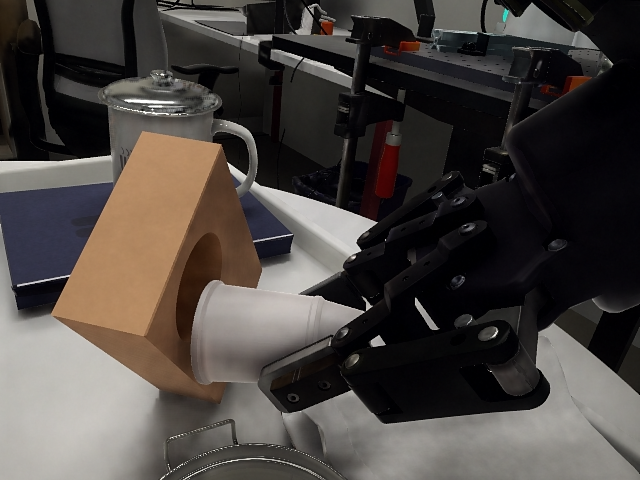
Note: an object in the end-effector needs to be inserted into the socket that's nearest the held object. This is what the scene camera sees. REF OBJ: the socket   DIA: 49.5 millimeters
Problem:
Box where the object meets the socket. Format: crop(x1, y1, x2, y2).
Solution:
crop(70, 120, 430, 480)
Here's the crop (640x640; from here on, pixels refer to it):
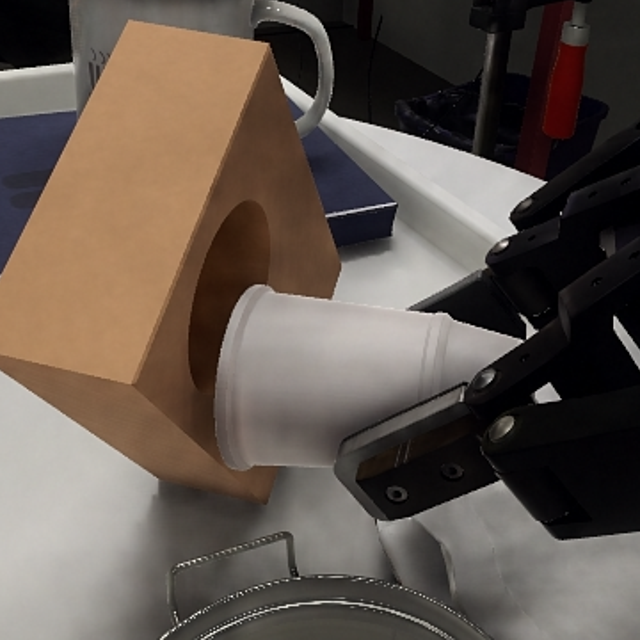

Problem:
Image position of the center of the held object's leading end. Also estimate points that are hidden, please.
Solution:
(247, 375)

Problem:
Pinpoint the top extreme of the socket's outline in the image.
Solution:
(257, 202)

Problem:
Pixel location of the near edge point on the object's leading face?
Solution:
(216, 372)

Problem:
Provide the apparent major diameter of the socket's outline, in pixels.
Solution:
200 px

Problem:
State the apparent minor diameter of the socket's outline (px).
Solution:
69 px

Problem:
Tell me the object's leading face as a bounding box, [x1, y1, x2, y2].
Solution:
[213, 285, 275, 469]

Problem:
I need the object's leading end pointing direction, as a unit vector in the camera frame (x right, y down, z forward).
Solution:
[-0.99, -0.06, 0.12]

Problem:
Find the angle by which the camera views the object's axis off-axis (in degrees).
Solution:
72 degrees

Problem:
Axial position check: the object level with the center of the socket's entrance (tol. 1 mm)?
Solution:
no

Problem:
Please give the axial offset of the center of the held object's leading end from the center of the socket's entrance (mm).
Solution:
7 mm

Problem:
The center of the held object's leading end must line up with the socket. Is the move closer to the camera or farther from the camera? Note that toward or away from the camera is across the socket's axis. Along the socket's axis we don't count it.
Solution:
closer

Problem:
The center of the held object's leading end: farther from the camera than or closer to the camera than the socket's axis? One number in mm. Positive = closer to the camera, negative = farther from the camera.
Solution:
-5

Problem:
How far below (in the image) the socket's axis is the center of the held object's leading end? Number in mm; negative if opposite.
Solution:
18

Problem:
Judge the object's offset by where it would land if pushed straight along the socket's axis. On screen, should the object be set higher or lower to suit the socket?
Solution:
higher
